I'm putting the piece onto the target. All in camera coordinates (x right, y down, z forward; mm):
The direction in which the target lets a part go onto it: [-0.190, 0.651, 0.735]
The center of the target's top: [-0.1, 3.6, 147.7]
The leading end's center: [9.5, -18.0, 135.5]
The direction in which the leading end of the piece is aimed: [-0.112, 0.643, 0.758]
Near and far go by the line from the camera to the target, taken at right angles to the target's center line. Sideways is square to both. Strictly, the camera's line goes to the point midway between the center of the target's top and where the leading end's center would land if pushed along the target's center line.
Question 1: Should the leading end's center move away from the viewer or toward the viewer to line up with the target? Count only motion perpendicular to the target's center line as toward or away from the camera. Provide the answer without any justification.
toward
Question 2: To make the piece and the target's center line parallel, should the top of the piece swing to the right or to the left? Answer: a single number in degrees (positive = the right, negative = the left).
4
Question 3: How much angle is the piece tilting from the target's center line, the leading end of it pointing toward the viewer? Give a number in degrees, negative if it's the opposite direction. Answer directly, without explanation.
-2
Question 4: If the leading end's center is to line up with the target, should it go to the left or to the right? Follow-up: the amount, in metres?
left, 0.0029 m
